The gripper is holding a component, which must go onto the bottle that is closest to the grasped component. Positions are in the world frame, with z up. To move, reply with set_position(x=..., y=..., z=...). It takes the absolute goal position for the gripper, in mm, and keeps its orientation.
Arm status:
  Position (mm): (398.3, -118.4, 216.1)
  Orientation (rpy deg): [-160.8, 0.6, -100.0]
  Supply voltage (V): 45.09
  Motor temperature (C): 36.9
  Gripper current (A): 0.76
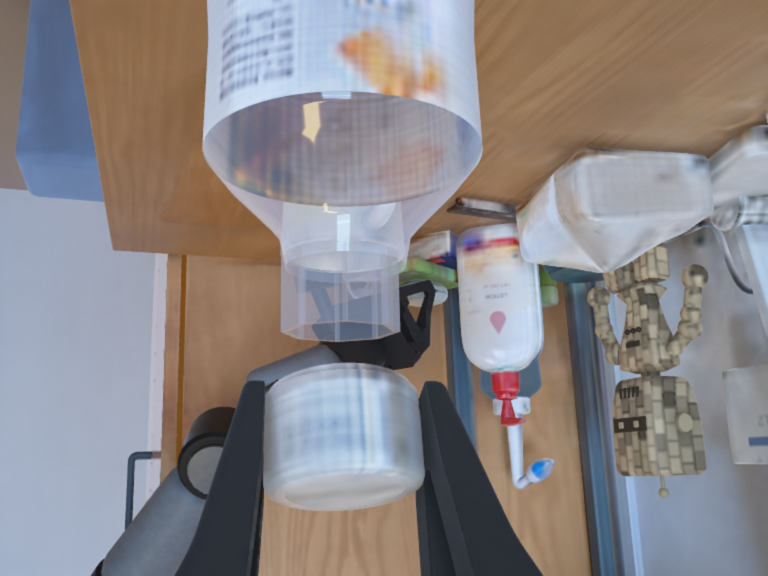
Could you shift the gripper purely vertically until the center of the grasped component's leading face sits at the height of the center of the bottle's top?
set_position(x=398.3, y=-118.4, z=203.6)
